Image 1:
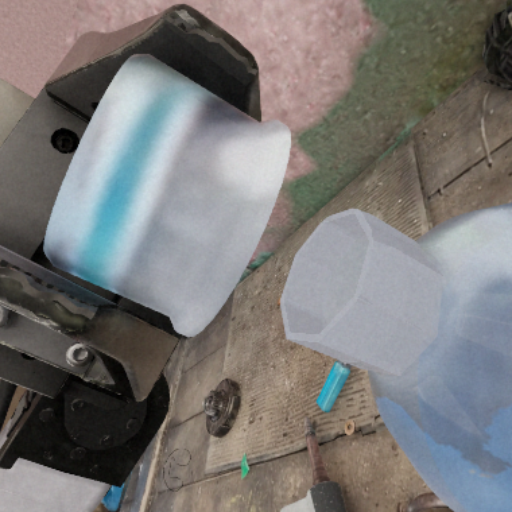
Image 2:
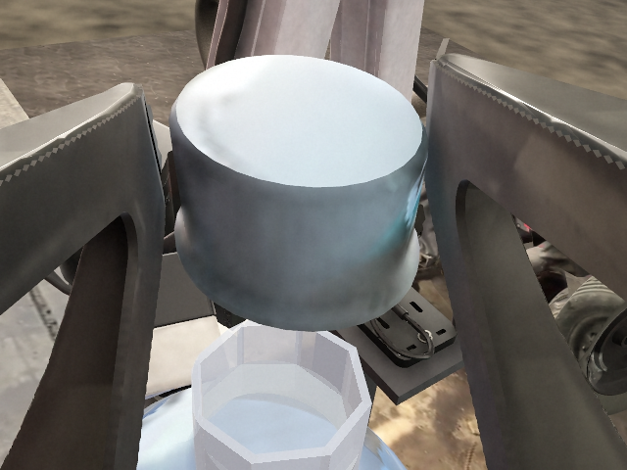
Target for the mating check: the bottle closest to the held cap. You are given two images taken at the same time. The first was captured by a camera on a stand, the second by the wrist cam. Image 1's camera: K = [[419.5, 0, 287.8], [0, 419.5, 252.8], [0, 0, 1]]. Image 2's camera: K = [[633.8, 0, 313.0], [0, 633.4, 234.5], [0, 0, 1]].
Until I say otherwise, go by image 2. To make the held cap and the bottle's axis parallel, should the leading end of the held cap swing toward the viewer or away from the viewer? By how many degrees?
Toward, 5°
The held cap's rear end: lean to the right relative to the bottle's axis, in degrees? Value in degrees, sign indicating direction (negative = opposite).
1
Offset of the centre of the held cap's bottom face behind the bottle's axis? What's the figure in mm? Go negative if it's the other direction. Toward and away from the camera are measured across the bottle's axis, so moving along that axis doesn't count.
8
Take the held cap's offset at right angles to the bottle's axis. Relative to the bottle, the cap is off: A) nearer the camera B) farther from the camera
B
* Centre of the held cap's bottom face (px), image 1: [231, 229]
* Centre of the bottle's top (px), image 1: [320, 274]
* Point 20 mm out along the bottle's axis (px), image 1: [228, 229]
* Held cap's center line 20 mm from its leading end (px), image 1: [97, 167]
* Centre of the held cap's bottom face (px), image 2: [297, 239]
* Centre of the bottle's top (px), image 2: [281, 381]
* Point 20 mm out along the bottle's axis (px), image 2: [289, 285]
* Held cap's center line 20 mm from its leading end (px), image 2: [310, 117]
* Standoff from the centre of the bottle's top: 22 mm
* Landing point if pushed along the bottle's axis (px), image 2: [289, 344]
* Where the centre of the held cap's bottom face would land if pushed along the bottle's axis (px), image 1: [341, 282]
